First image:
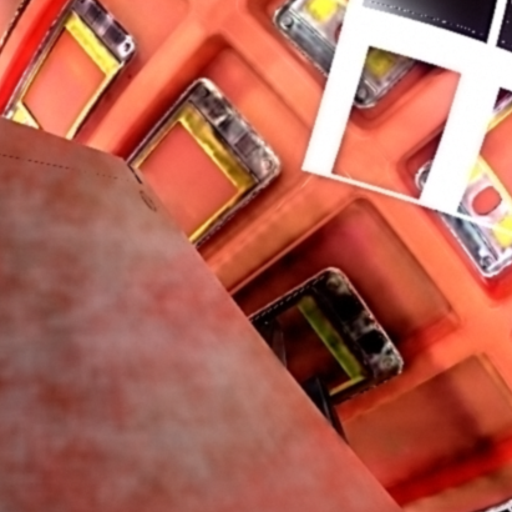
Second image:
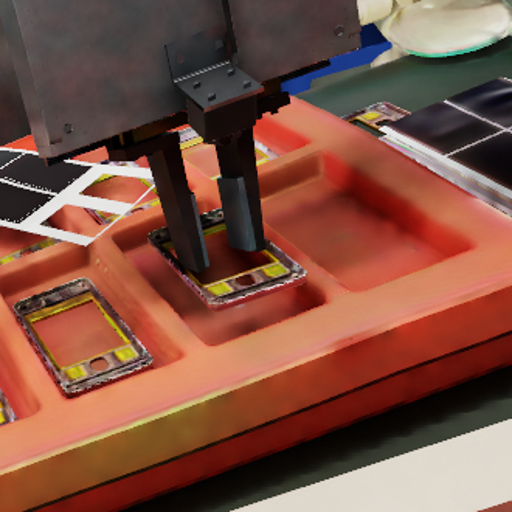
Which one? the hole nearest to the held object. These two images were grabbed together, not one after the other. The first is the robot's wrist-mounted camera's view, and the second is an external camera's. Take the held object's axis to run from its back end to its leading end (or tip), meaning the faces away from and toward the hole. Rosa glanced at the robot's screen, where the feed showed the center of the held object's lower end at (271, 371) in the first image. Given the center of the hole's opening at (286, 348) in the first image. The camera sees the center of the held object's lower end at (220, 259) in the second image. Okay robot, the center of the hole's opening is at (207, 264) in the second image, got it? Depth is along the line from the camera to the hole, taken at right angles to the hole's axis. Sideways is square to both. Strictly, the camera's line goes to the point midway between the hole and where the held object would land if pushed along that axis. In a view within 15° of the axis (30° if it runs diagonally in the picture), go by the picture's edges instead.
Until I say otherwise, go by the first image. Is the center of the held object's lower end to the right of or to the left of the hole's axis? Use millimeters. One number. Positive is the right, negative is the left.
-1.0
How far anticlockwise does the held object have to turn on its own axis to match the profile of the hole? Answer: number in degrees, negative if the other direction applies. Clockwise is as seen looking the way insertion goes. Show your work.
Across its leading end, its midline runs from (234, 324) to (305, 413)
Matched to the hole, that would run from (230, 326) to (309, 411)
So it's rolled about 5° clockwise
Final answer: +5
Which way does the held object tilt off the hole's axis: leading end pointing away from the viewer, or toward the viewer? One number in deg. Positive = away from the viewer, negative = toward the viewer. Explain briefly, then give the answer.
Leading end at (271, 371)
10 mm back along its center line: (264, 384)
If it were straight, that would be at (263, 385)
The difference has a component of 1.5 px toward the viewer
At about 1.93 px/mm, that's 1.5 / 1.93 = 0.8 mm
Its back end leans asin(0.8 / 10) = 5° that way, so its leading end points away from the viewer
Final answer: +5
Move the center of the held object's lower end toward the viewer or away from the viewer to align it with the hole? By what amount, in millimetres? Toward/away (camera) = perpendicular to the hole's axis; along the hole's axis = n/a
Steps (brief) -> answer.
The first image: leading end at (271, 371), hole at (286, 348)
The second image: leading end at (220, 259), hole at (207, 264)
Let g be the gap along the axis, d the offset away from the first image's camera, and s the offset to the right in the first image
s ≈ -1.0 mm
In the first image it looks 11.0 mm out along the axis: 0.59 g + 0.81 d = 11.0
In the second image it looks 1.5 mm out along the axis: 0.83 g - 0.34 d + 0.44 s = 1.5
Solving: g = 6.1 mm, d = 9.1 mm
Final answer: toward, 9.1 mm
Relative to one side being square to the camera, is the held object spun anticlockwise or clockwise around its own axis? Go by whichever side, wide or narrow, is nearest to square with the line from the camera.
clockwise
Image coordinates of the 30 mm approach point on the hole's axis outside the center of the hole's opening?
(262, 393)
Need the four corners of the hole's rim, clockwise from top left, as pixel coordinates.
(147, 356), (359, 186), (467, 324), (235, 448)
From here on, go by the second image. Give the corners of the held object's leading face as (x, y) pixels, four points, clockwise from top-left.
(145, 240), (227, 212), (311, 282), (213, 315)
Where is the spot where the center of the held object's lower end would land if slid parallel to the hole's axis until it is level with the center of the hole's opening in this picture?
(221, 269)
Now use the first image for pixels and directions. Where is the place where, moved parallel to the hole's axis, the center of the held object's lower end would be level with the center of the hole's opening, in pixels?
(275, 363)
